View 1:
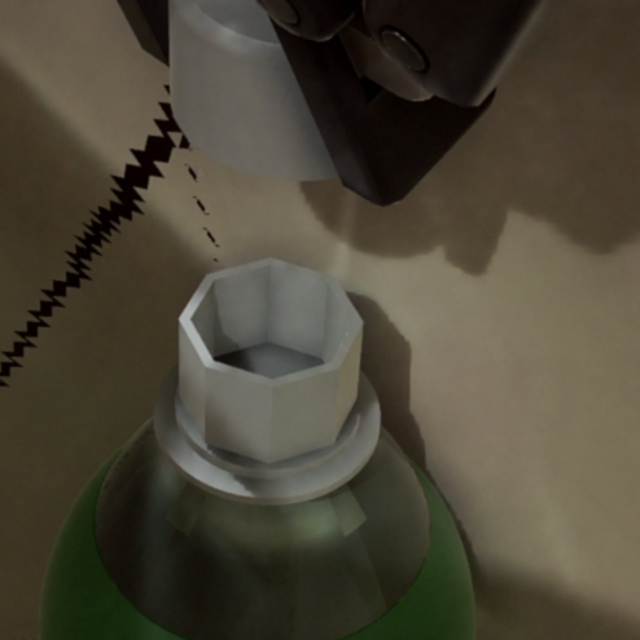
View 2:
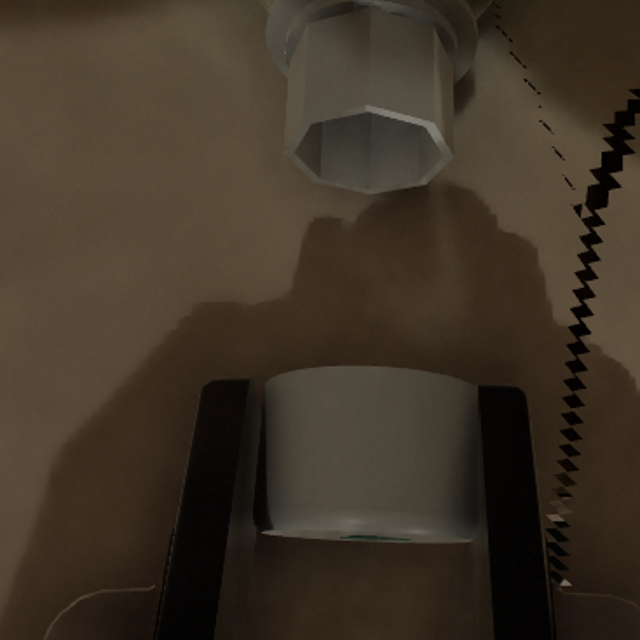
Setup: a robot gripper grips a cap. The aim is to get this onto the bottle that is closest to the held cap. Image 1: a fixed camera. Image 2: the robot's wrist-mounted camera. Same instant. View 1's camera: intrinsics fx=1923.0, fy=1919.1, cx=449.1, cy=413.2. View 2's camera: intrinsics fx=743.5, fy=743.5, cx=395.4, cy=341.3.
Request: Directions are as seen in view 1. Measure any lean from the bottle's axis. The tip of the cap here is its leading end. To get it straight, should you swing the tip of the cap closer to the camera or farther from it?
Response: closer
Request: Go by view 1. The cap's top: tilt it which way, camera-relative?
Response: Away from the camera.
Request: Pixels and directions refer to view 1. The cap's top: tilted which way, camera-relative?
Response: Toward the camera.
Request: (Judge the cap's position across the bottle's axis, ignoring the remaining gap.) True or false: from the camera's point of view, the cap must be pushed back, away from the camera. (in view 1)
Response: False
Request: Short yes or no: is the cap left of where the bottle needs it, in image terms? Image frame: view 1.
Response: No
